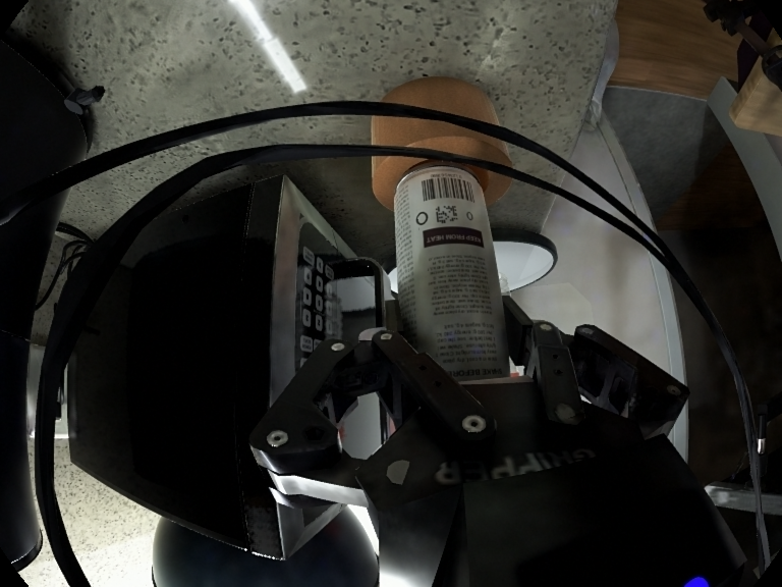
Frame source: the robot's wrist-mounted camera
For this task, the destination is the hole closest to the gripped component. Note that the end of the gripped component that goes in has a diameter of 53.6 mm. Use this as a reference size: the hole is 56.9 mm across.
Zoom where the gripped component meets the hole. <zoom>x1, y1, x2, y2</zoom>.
<zoom>270, 90, 610, 430</zoom>
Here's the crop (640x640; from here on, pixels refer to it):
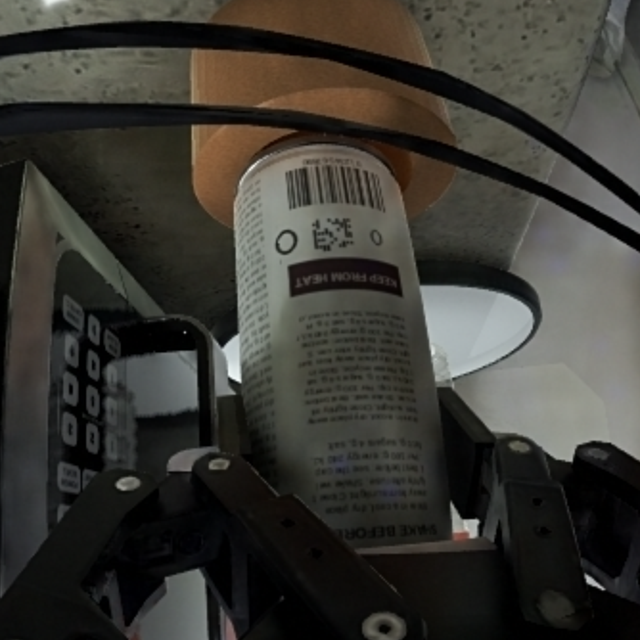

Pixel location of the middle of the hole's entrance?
(327, 180)

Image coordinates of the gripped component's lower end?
(315, 188)

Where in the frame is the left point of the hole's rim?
(242, 192)

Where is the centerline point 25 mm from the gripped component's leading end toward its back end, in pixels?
(323, 252)

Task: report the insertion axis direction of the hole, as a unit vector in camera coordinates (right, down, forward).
[-0.04, -0.96, 0.27]

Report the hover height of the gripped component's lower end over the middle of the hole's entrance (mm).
2.4

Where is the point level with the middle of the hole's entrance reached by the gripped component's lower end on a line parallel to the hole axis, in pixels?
(314, 182)

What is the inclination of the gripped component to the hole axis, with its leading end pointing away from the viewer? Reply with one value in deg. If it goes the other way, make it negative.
4

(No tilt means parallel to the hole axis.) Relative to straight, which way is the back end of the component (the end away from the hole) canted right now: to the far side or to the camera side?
Camera side

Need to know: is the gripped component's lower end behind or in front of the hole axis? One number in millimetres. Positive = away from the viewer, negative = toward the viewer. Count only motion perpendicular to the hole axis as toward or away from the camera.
0.1

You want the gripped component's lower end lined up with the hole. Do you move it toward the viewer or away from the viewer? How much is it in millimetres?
0.1 mm toward
